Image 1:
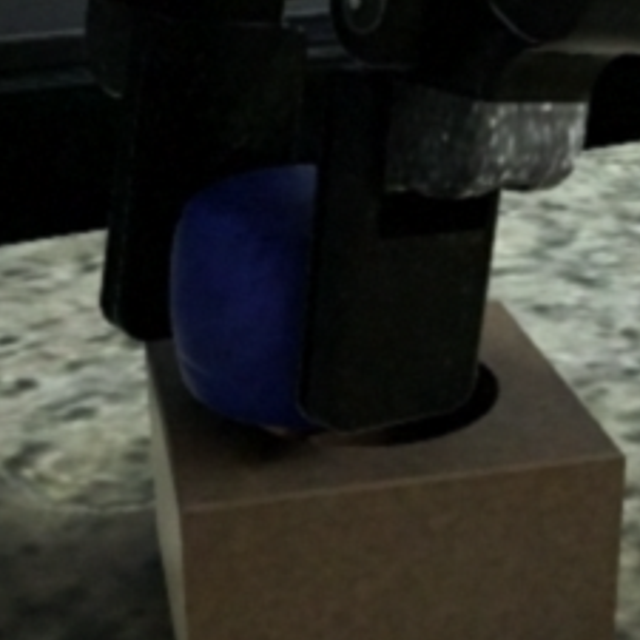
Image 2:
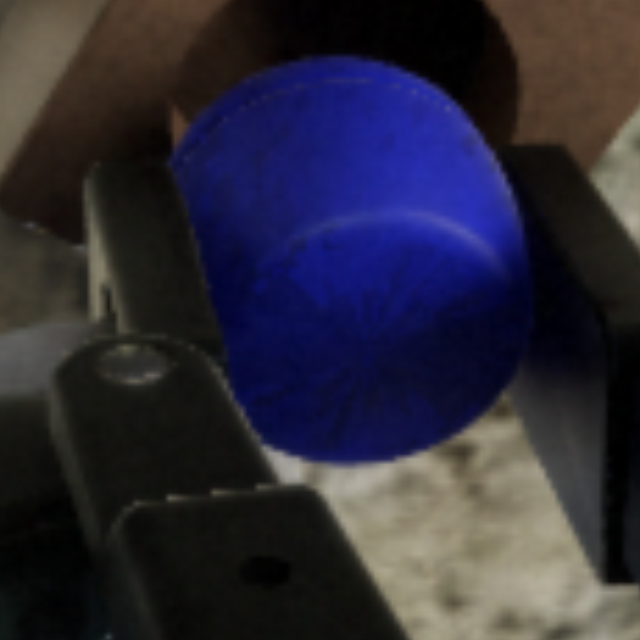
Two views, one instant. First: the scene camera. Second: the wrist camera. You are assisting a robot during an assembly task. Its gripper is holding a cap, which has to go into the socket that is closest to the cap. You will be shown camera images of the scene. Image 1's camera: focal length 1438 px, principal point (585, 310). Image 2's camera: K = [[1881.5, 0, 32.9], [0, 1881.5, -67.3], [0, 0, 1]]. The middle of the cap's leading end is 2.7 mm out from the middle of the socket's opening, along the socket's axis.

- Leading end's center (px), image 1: (312, 376)
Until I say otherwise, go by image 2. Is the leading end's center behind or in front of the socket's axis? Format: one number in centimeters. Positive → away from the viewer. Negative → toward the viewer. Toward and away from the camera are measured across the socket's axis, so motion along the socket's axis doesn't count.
0.58
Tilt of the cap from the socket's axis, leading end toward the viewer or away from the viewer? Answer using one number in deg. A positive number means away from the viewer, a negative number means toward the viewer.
-1
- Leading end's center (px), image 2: (320, 189)
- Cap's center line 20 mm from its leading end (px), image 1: (307, 219)
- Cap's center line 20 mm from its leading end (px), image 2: (359, 324)
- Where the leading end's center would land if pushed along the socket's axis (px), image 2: (315, 173)
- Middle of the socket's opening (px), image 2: (345, 110)
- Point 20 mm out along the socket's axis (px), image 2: (385, 232)
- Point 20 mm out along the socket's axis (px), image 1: (367, 233)
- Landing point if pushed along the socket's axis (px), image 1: (313, 396)
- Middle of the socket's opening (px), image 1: (368, 386)
